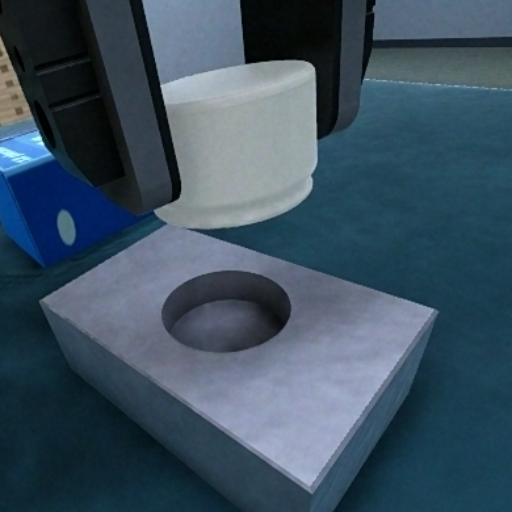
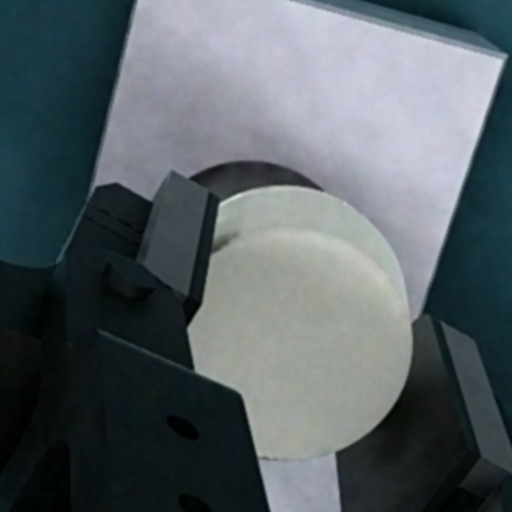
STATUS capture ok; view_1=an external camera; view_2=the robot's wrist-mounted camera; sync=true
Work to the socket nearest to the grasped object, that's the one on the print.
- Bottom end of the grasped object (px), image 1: [229, 193]
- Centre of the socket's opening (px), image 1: [224, 306]
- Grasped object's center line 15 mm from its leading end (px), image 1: [220, 106]
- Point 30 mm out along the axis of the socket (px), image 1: [214, 196]
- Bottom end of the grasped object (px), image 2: [283, 295]
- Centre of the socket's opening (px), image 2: [248, 265]
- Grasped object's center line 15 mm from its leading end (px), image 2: [285, 339]
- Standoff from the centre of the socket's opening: 33.1 mm
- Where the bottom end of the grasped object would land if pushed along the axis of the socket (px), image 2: [278, 230]
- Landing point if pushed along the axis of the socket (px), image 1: [237, 322]
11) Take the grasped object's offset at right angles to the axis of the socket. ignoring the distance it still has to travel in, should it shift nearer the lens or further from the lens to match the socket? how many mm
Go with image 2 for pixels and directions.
further from the lens, 5.4 mm
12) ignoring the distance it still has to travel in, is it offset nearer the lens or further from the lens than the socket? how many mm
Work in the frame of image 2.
nearer the lens, 5.4 mm
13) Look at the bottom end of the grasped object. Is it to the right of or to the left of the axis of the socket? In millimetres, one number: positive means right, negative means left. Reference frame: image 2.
4.9
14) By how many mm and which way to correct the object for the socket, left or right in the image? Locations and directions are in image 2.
4.9 mm left
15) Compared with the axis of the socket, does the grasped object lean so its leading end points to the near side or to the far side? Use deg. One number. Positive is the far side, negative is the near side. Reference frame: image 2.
-3.0
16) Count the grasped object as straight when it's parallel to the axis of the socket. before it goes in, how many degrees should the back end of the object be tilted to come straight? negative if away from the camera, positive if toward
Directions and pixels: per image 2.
+3.0°
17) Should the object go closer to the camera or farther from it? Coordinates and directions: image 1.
Farther
